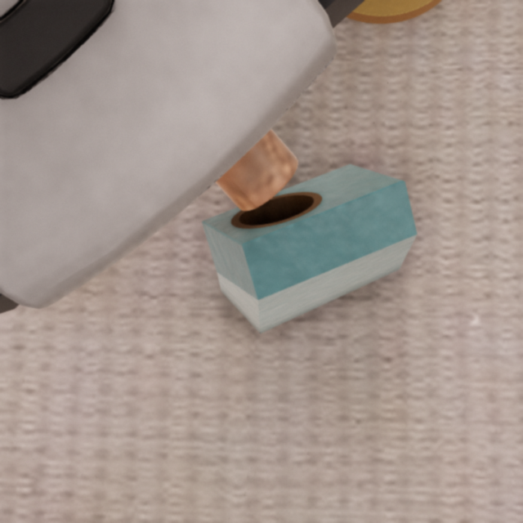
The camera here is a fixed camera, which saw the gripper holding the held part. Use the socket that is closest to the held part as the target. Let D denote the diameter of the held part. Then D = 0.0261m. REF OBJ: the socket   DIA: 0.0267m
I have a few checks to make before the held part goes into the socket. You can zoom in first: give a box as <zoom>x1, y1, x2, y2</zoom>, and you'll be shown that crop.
<zoom>230, 110, 390, 270</zoom>
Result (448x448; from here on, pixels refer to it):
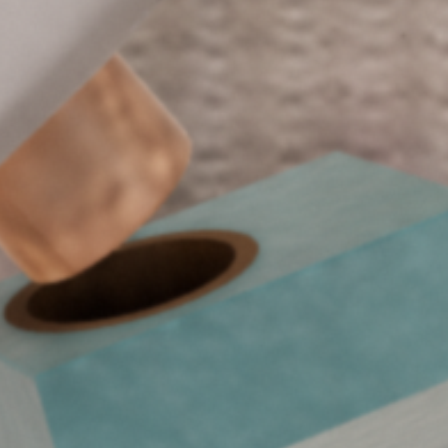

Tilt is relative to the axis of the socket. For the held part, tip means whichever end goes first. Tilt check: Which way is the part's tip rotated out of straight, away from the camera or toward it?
The tip is rotated 4.4° away from the camera.

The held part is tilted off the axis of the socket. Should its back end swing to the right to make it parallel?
Yes

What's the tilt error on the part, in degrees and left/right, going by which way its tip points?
24.9° right

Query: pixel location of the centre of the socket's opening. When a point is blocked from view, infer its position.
(130, 279)

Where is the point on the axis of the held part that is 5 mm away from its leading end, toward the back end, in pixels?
(85, 180)

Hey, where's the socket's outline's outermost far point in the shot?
(122, 249)

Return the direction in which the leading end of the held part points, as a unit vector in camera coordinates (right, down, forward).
[0.64, 0.68, 0.35]

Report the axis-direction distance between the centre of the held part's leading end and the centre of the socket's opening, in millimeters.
9 mm

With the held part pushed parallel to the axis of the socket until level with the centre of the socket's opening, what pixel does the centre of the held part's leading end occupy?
(130, 278)

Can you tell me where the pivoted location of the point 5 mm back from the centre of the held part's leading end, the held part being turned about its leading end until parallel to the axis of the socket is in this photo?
(101, 171)
